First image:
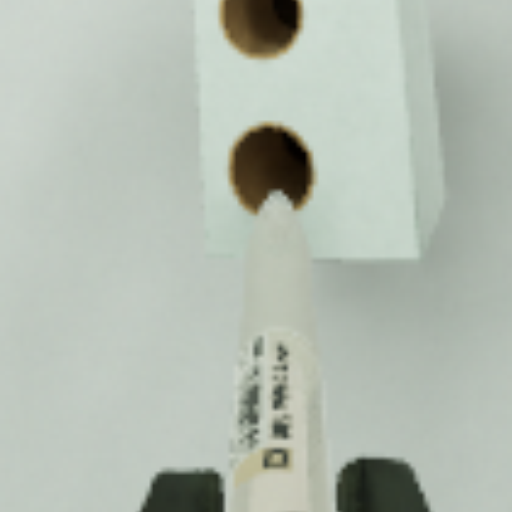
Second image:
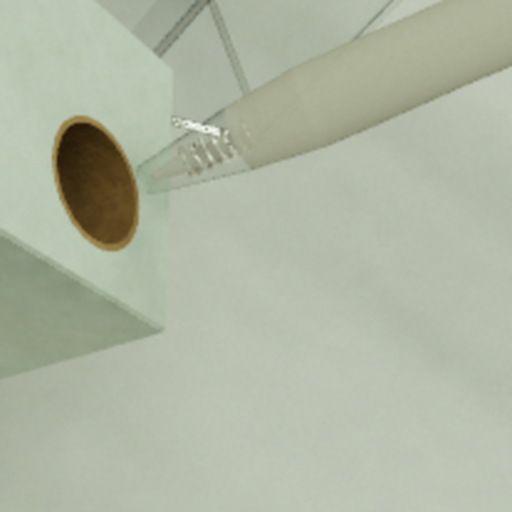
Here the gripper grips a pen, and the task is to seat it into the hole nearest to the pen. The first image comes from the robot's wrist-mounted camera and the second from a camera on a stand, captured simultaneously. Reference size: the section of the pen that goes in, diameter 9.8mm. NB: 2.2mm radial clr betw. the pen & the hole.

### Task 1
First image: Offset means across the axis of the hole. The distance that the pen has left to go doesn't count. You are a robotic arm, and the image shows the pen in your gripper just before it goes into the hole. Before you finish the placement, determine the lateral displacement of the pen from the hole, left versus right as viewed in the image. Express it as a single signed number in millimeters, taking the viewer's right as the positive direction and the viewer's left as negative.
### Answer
+1.8 mm
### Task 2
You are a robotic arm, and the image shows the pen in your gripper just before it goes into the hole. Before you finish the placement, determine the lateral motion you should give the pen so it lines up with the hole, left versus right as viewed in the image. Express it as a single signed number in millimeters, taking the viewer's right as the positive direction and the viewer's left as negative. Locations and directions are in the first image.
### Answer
-1.8 mm
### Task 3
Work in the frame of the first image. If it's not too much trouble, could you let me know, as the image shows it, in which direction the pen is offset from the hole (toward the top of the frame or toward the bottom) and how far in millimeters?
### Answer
Toward the bottom of the frame, 4.3 mm
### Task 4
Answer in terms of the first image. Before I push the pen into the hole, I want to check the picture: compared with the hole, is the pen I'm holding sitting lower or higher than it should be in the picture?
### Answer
lower
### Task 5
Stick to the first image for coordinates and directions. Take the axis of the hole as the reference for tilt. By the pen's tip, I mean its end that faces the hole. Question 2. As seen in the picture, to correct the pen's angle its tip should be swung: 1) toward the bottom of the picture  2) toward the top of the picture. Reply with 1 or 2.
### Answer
1
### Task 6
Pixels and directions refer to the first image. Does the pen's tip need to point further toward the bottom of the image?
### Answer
Yes
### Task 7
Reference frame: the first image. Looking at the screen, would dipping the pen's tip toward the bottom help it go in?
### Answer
Yes
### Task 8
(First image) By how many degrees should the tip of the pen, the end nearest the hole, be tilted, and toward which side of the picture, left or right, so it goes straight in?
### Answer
13° to the right
